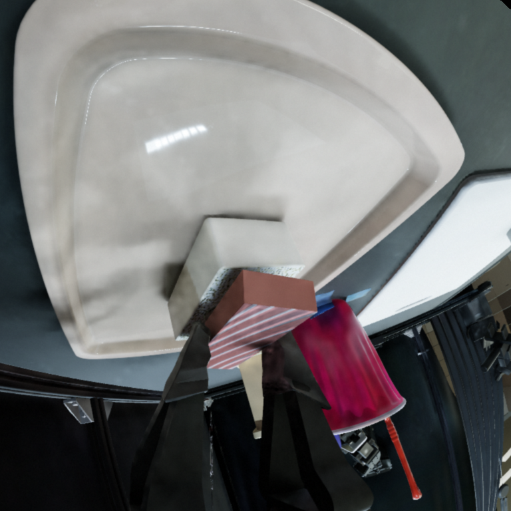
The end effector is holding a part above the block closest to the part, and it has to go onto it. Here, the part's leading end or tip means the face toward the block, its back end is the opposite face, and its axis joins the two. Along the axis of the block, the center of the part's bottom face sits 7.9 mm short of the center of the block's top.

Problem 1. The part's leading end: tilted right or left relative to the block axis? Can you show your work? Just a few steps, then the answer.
Leading end at [235, 322]
10 mm back along its center line: [236, 346]
If it were straight, that would be at [242, 345]
The difference has a component of 5.6 px left
At about 2.52 px/mm, that's 5.6 / 2.52 = 2.2 mm
Its back end leans asin(2.2 / 10) = 13° that way, so its leading end points right
Answer: Right
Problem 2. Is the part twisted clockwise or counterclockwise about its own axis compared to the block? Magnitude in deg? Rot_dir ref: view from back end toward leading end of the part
Counterclockwise, 4°
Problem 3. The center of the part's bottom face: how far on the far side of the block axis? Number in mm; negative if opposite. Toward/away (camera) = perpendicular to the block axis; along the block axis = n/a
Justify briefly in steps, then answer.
Leading end at [235, 322], block at [230, 311]
Gap along the axis ≈ 7.9 mm
Pushed straight on, it lands at [230, 305]
Its miss has a component of 6.1 px closer to the camera
Scale that way ≈ 0.79 px/mm
Offset = 6.1 / 0.79 = 7.7 mm
Answer: -7.7
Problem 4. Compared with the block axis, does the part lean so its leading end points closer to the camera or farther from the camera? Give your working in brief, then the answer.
Leading end at [235, 322]
10 mm back along its center line: [236, 346]
If it were straight, that would be at [242, 345]
The difference has a component of 0.5 px closer to the camera
At about 0.53 px/mm, that's 0.5 / 0.53 = 0.9 mm
Its back end leans asin(0.9 / 10) = 5° that way, so its leading end points farther from the camera
Answer: Farther
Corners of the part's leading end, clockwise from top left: [242, 268], [313, 281], [232, 350], [187, 347]
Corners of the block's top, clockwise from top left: [223, 269], [308, 267], [233, 334], [173, 343]
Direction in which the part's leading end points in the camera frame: [-0.03, -0.91, 0.42]
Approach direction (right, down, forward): [-0.26, -0.90, 0.35]
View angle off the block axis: 71°
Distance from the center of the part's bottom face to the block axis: 7.8 mm
